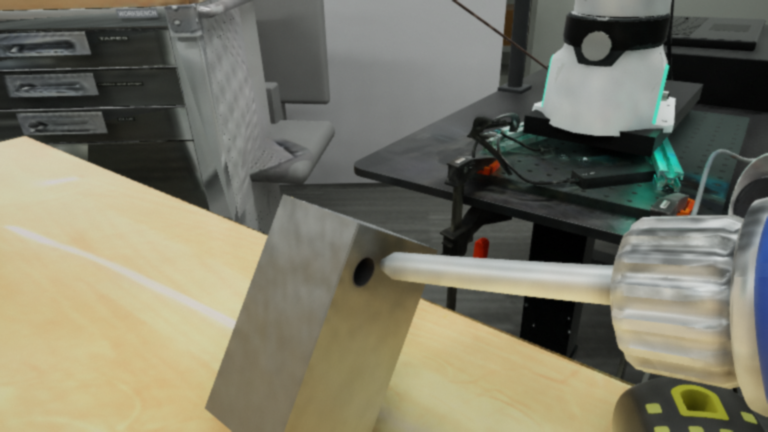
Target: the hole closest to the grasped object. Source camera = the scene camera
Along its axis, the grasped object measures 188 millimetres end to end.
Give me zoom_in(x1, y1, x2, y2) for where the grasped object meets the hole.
zoom_in(320, 180, 480, 340)
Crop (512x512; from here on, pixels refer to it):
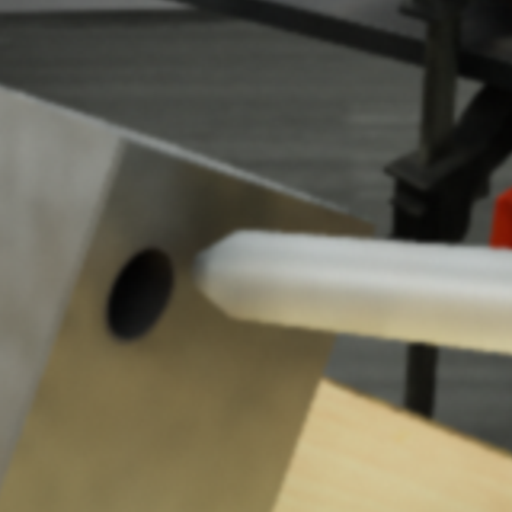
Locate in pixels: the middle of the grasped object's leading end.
x=206, y=270
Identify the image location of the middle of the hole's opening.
x=141, y=293
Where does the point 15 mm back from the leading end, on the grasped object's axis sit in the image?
x=354, y=285
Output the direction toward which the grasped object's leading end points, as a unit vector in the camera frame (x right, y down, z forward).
[-0.67, 0.01, 0.74]
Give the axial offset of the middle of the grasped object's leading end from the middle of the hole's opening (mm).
3.2
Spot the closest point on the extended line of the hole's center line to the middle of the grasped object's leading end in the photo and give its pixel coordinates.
x=173, y=308
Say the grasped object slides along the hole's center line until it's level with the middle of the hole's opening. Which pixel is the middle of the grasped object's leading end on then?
x=173, y=256
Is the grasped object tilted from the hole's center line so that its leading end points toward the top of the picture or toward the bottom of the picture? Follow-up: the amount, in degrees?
11° down
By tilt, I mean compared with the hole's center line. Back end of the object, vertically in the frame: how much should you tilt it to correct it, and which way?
11°, down
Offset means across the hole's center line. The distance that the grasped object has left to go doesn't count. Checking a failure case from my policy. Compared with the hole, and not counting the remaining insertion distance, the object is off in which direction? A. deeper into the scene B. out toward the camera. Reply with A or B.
A
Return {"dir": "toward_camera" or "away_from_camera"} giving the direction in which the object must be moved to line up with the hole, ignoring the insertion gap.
{"dir": "toward_camera"}
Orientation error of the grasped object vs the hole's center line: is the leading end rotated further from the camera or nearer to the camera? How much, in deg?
17° further
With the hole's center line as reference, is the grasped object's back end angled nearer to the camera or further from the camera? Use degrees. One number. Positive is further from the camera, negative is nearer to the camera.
-17
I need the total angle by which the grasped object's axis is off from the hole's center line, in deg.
20
